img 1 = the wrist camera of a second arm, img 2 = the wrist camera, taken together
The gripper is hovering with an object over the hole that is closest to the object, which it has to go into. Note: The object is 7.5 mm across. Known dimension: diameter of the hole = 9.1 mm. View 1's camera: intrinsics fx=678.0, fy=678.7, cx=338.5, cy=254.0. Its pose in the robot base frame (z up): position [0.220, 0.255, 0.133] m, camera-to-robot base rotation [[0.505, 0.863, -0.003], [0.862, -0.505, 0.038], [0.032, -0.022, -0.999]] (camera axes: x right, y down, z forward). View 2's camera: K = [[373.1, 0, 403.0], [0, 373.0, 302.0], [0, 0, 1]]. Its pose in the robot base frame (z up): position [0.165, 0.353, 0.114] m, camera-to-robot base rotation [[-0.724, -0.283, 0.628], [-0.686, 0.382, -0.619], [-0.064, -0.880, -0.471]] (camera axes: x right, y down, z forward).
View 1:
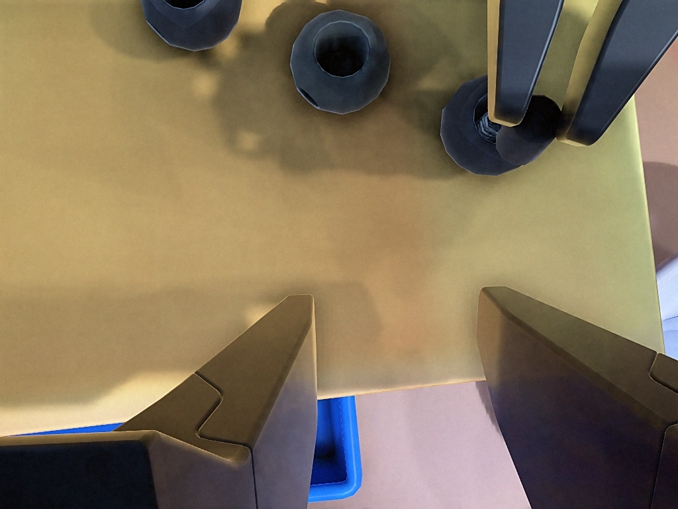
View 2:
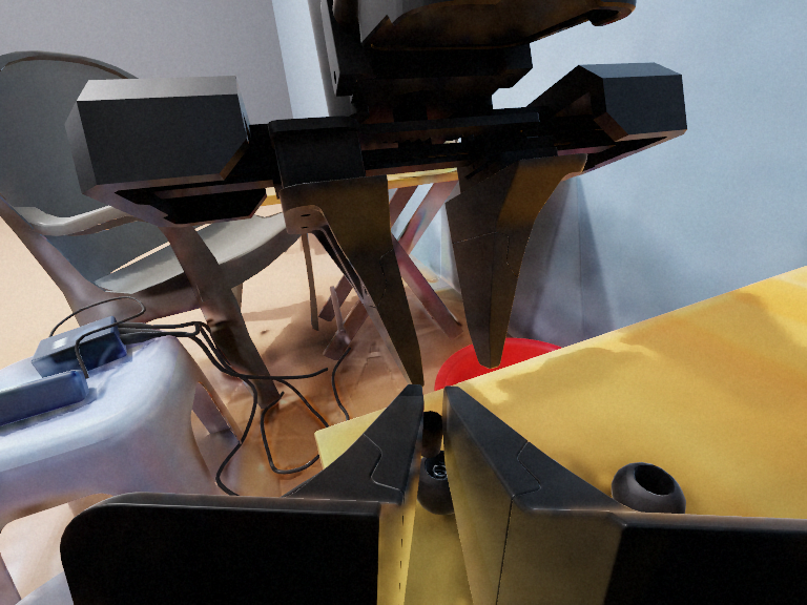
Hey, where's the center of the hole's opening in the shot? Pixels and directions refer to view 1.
[501, 116]

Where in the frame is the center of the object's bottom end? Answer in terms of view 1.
[518, 143]

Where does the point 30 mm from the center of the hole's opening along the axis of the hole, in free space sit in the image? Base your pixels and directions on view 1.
[565, 63]

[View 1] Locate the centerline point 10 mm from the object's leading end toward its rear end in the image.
[533, 123]

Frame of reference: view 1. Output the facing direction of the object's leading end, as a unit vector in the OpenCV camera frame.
[0.03, 0.14, 0.99]

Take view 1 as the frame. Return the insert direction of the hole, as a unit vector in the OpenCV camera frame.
[-0.03, 0.02, 1.00]

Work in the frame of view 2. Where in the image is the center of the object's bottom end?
[428, 447]

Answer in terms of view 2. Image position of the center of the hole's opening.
[440, 465]

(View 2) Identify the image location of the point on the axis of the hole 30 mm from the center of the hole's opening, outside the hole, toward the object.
[438, 387]

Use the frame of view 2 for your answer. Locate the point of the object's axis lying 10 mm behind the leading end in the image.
[430, 426]

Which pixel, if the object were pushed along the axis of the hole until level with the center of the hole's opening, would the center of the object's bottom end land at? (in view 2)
[428, 453]

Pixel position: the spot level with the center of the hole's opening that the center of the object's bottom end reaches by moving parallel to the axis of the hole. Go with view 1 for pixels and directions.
[513, 146]

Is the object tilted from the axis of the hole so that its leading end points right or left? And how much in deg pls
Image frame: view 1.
right, 3.8°

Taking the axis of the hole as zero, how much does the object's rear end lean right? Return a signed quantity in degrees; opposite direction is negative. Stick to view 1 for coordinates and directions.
-3.8

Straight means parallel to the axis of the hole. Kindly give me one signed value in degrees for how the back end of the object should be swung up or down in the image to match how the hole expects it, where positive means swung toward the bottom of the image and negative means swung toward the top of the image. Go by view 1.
+6.7°

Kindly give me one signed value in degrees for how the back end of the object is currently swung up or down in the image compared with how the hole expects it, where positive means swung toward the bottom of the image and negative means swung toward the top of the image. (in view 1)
-6.7°

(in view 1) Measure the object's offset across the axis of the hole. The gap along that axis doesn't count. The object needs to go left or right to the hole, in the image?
Left

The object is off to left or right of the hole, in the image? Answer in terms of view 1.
Right

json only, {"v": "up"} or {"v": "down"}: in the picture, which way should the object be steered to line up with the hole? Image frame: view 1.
{"v": "up"}

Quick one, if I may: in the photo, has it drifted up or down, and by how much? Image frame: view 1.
Down, 5.1 mm

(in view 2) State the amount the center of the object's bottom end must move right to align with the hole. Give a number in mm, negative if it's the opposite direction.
3.6

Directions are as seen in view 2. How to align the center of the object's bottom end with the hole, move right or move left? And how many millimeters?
right, 3.6 mm
